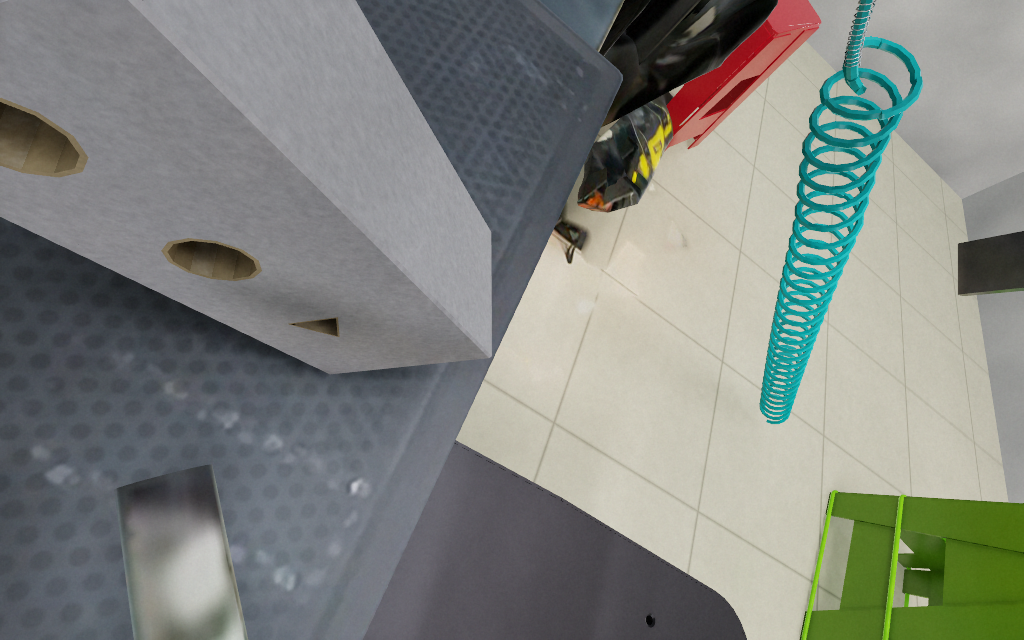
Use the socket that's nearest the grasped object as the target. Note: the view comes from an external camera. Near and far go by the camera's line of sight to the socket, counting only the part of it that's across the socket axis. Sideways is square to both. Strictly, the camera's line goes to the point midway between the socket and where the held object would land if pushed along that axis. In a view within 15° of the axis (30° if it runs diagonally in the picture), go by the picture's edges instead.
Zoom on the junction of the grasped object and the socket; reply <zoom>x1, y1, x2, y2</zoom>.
<zoom>0, 110, 530, 640</zoom>
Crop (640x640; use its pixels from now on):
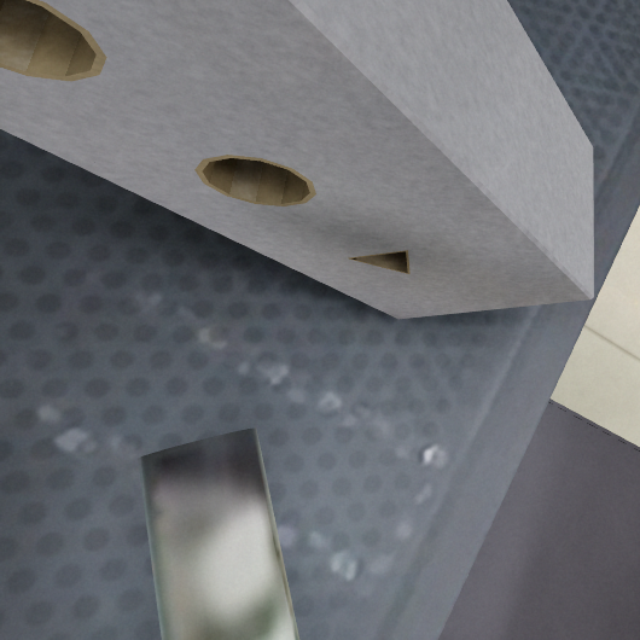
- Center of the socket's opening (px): x=257, y=182
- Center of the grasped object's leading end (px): x=199, y=441
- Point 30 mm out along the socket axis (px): x=206, y=423
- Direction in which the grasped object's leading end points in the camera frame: [-0.26, -0.95, 0.17]
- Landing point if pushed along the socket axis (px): x=255, y=182
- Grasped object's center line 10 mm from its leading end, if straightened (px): x=178, y=542

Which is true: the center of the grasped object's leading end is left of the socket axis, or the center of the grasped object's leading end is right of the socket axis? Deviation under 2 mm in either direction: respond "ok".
ok

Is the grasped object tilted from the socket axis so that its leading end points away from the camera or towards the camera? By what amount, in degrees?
2.8° towards

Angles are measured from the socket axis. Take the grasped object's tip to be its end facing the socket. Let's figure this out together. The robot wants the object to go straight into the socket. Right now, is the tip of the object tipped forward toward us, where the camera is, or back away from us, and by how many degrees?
Forward toward us, 2.8 degrees.
